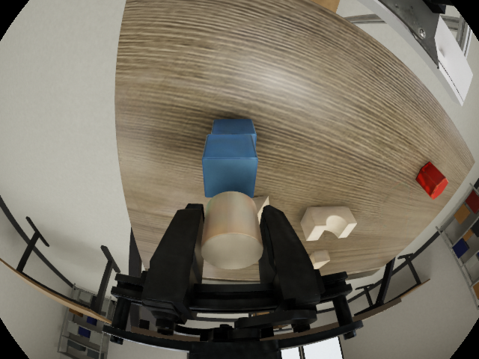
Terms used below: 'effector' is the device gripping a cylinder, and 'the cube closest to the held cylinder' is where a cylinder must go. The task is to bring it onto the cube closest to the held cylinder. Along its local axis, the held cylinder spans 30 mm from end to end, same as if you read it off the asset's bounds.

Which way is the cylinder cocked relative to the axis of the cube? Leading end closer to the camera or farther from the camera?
Farther
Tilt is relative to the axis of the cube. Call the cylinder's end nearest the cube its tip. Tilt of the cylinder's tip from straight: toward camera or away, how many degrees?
Away, 6°
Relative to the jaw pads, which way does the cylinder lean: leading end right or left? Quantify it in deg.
0 degrees
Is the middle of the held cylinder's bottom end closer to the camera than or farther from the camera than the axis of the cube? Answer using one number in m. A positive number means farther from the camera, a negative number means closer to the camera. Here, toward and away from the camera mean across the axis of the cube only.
0.0155
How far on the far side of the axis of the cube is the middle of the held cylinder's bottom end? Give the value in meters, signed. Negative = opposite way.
0.0155
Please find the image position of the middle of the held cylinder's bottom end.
(231, 211)
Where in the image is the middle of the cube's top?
(229, 180)
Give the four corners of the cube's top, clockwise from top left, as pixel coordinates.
(201, 157), (259, 158), (253, 198), (204, 198)
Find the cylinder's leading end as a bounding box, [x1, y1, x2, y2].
[205, 190, 256, 228]
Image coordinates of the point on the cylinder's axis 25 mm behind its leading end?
(231, 245)
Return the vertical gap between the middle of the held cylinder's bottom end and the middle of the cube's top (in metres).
0.0090 m
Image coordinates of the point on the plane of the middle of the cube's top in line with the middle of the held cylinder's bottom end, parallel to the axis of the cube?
(230, 200)
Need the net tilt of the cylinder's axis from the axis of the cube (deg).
6 degrees
